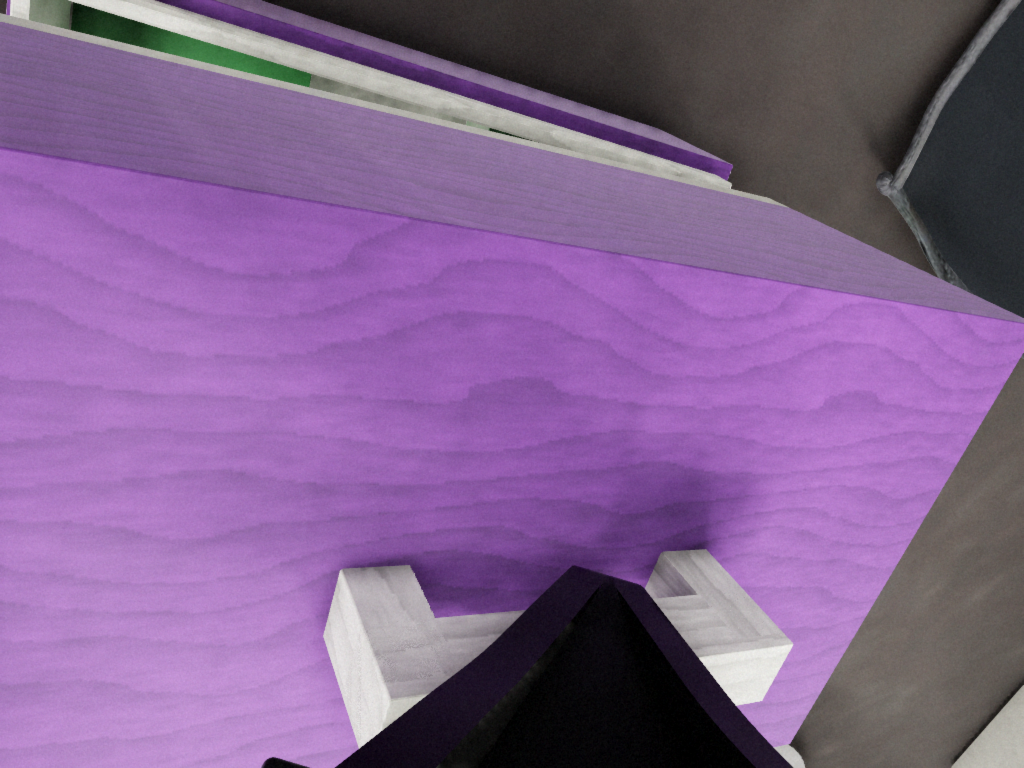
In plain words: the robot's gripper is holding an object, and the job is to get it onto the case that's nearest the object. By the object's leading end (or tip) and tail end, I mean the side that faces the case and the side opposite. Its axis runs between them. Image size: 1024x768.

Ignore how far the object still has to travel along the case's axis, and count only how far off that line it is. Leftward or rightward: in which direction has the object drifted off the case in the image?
Rightward
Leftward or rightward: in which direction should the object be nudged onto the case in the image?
Leftward
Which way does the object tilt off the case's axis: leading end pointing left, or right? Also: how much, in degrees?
13° left
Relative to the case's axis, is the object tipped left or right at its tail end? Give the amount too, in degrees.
13° right
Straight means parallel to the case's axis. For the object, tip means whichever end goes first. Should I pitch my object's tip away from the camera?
Yes.
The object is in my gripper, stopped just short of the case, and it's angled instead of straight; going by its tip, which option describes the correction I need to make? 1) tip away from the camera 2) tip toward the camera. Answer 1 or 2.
1
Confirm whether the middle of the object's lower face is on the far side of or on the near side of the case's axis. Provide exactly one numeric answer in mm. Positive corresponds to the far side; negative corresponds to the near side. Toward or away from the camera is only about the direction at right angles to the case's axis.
6.8
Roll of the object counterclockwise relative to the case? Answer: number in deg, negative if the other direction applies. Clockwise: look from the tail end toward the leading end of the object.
1
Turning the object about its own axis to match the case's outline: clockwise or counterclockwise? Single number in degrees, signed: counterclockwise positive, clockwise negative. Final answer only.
-1
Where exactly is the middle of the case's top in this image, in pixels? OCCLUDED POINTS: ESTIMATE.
(370, 289)
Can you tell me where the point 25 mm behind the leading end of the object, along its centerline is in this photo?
(428, 419)
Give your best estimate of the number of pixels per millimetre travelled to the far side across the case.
3.8
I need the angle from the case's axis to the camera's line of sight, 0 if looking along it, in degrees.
20
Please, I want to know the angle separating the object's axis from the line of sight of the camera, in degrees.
33
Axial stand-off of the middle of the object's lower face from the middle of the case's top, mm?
29.6 mm
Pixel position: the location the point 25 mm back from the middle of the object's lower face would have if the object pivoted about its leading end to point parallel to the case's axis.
(399, 415)
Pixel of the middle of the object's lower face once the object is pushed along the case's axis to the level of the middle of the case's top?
(384, 313)
